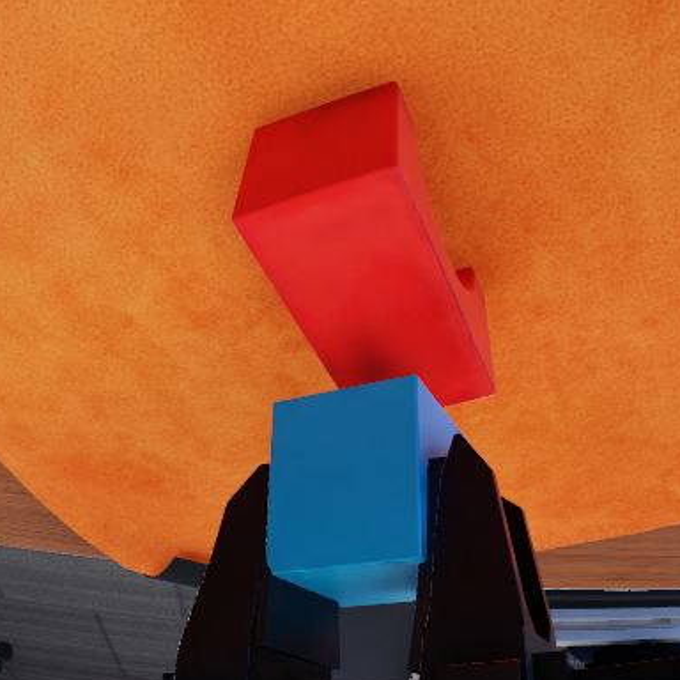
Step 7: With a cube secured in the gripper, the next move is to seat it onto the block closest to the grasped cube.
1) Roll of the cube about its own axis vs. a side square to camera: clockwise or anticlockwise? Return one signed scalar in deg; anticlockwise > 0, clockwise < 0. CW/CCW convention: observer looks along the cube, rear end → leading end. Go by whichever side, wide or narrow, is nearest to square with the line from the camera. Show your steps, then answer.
Across its leading end, its midline runs from [308, 432] to [445, 410]
Square to the camera, that would run from [300, 422] to [448, 421]
So it's rolled about 22° anticlockwise
Final answer: 22
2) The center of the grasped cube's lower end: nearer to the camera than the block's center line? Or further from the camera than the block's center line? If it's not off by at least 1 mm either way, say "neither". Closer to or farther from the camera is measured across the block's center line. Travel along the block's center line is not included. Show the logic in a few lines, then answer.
Leading end at [374, 421], block at [376, 317]
Gap along the axis ≈ 15.0 mm
Pushed straight on, it lands at [375, 359]
Its miss has a component of 42.5 px further from the camera
Scale that way ≈ 3.82 px/mm
Offset = 42.5 / 3.82 = 11.1 mm
Final answer: Further
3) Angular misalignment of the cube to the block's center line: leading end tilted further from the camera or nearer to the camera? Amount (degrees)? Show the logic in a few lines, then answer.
If it were straight, the cube would be seen about 51° from end-on
It's seen about 66° from end-on
Its rear end leans 66 - 51 = 15° further from the camera, so its leading end points nearer to the camera
Final answer: 15° nearer
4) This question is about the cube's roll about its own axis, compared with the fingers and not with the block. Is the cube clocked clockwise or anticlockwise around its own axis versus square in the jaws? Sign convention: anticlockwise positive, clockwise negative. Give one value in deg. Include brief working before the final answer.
Across its leading end, its midline runs from [308, 432] to [445, 410]
Square in the fingers, that would run from [308, 433] to [445, 409]
So it's rolled about 1° clockwise
Final answer: -1
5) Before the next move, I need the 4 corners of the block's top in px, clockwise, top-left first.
[228, 219], [397, 164], [497, 396], [362, 429]
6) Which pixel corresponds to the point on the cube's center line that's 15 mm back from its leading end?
[375, 503]
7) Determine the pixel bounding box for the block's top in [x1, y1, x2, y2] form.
[228, 164, 497, 429]
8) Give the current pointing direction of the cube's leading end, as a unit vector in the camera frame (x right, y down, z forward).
[-0.03, -0.89, 0.46]
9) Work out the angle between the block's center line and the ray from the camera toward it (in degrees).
44
